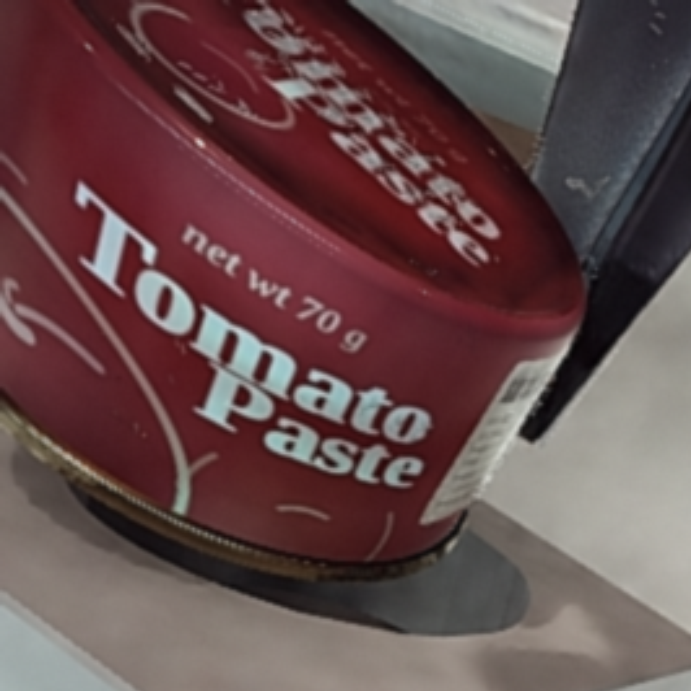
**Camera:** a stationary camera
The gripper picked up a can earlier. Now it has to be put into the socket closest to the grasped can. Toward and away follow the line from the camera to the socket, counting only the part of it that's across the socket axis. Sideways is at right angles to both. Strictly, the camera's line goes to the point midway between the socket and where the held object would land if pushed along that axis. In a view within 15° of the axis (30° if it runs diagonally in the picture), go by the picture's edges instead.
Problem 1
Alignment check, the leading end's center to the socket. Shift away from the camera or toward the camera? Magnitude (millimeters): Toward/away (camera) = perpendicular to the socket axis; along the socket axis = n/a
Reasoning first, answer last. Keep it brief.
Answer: Leading end at (244, 407), socket at (327, 531)
Gap along the axis ≈ 13.9 mm
Pushed straight in, it lands at (231, 513)
Its miss has a component of 9.2 px toward the camera
Scale that way ≈ 2.67 px/mm
Offset = 9.2 / 2.67 = 3.4 mm
Answer: away, 3.4 mm
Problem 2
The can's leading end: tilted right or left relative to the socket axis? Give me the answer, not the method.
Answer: left
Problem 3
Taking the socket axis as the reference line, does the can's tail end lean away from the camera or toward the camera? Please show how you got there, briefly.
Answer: If it were straight, the can would be seen about 74° from end-on
It's seen about 54° from end-on
Its tail end leans 74 - 54 = 20° toward the camera, so its leading end points away from the camera
Answer: toward
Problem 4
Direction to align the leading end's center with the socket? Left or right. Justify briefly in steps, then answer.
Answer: Leading end at (244, 407), socket at (327, 531)
Gap along the axis ≈ 13.9 mm
Pushed straight in, it lands at (231, 513)
Its miss has a component of 98.5 px left
Scale that way ≈ 8.98 px/mm
Offset = 98.5 / 8.98 = 11.0 mm
Answer: right
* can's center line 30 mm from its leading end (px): (329, 189)
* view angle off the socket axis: 69°
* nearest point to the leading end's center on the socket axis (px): (344, 434)
